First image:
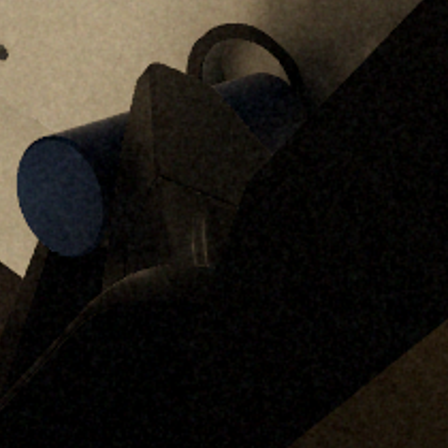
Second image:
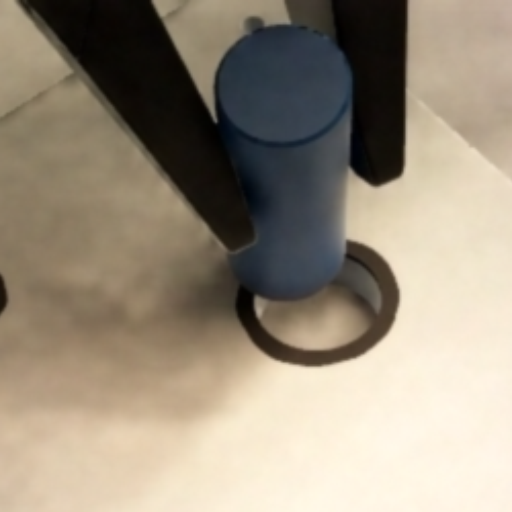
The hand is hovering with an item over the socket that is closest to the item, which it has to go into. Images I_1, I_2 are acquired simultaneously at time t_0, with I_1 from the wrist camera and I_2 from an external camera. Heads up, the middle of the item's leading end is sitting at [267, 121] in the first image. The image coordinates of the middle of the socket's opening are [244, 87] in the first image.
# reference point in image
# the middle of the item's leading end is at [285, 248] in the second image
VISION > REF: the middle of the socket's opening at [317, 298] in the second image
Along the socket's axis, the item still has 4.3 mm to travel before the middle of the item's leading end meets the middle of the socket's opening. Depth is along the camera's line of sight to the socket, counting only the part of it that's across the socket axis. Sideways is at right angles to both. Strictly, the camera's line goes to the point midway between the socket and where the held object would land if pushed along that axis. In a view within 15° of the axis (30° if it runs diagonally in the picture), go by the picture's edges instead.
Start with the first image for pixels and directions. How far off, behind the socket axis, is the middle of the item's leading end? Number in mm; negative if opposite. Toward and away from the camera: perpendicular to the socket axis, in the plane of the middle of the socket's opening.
-2.0

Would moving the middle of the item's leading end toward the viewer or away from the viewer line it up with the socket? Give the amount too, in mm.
Away, 2.0 mm

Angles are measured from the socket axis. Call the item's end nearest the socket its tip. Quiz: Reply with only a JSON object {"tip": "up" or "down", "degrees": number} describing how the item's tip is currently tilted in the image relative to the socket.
{"tip": "down", "degrees": 14}

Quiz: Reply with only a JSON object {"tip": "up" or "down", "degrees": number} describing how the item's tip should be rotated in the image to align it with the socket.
{"tip": "up", "degrees": 14}

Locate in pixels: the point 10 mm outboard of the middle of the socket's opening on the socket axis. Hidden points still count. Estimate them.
[216, 112]

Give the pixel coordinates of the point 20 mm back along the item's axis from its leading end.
[193, 148]

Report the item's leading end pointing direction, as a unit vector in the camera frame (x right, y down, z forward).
[0.59, -0.17, 0.79]

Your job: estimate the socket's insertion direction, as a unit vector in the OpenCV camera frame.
[0.48, -0.40, 0.78]

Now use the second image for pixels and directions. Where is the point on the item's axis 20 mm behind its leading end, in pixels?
[284, 187]

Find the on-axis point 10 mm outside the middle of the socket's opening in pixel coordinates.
[316, 254]

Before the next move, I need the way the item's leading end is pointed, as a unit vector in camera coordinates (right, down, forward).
[0.17, 0.30, 0.94]

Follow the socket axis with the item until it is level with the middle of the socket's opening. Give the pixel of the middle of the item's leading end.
[286, 267]

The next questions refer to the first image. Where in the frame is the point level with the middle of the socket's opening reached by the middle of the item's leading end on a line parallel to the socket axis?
[278, 110]

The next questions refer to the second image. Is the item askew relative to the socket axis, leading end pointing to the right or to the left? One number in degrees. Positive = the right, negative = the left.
-1

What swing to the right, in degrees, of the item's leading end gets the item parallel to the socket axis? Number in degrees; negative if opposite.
1
